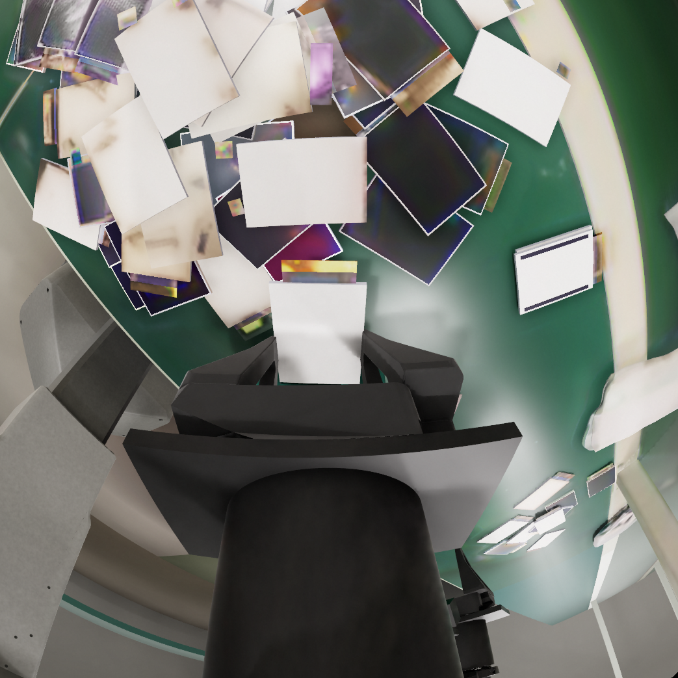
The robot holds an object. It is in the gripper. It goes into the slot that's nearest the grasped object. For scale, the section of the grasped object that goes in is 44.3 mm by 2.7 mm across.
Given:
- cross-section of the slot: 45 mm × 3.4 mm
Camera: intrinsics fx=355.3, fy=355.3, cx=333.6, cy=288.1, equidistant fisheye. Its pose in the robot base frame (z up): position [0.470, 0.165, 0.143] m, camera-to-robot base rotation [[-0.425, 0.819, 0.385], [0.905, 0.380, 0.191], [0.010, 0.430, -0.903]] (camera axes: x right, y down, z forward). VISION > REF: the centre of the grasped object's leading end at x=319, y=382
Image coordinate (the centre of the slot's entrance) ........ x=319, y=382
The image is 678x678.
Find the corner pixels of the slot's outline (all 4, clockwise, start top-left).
x=280, y=379, x=359, y=379, x=359, y=384, x=280, y=384
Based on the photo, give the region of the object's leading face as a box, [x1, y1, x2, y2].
[280, 378, 358, 384]
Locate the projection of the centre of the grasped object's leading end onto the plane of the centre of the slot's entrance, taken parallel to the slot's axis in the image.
x=319, y=386
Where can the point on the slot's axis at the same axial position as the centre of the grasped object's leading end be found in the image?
x=319, y=378
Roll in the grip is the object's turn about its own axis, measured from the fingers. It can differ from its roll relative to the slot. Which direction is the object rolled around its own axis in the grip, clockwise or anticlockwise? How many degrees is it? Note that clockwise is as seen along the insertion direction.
clockwise, 4 degrees
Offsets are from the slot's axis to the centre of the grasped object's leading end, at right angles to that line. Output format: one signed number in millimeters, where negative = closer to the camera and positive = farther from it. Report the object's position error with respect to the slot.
-2.7
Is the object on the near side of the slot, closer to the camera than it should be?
Yes
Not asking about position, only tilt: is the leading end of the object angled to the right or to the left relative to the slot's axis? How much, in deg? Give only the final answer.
left, 1 degree
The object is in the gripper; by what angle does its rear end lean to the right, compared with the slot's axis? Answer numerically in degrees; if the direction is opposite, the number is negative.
+1
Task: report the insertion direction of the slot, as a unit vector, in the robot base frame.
[0.87, 0.40, -0.29]
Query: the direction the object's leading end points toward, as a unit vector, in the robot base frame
[0.91, 0.41, -0.10]
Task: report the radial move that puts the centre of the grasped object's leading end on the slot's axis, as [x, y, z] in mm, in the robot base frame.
[-0.7, -0.3, -2.6]
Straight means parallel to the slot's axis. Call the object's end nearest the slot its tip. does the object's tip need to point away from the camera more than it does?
yes
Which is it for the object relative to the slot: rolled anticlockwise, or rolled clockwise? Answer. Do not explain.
clockwise
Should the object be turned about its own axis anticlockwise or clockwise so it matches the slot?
anticlockwise
